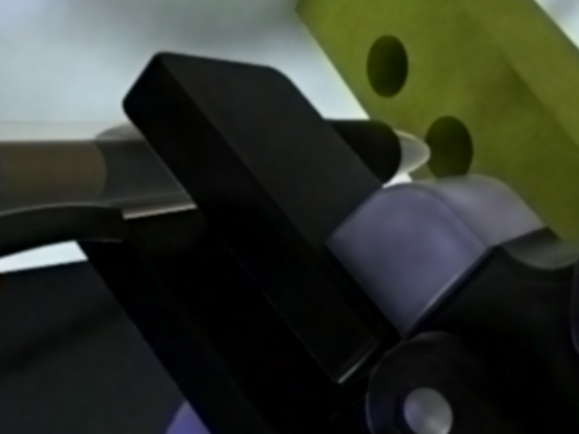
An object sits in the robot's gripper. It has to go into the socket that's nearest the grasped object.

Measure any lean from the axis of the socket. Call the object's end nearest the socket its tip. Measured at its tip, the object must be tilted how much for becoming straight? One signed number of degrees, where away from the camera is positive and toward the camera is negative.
-19°
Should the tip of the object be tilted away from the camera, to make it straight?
No
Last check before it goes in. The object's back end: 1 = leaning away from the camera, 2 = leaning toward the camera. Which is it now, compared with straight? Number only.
2
